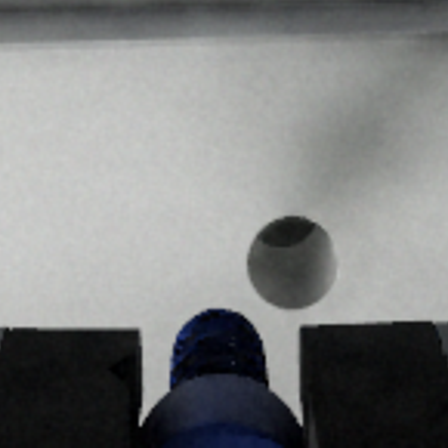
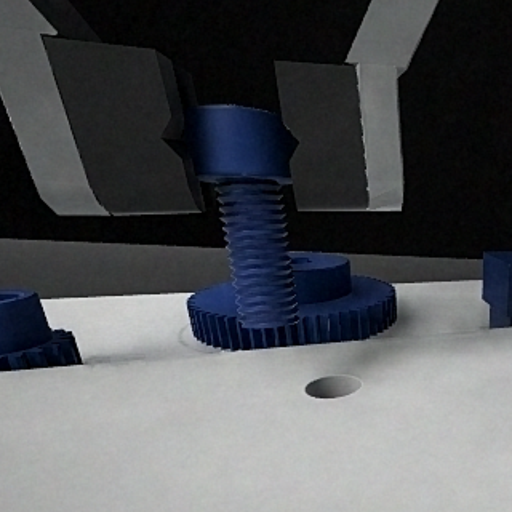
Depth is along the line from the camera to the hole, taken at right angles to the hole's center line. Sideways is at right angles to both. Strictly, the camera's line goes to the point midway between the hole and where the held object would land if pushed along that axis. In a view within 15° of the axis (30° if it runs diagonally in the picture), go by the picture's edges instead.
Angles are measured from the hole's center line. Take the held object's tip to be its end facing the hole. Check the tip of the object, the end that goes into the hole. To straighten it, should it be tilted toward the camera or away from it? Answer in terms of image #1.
Toward the camera
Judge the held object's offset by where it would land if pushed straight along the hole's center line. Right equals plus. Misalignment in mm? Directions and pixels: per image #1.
-8.2 mm
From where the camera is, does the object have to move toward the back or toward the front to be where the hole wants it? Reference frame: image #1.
front
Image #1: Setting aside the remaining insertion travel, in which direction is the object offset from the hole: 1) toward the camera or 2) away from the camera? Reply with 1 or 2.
2
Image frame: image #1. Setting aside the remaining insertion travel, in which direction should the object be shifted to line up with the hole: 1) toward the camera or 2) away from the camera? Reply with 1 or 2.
1
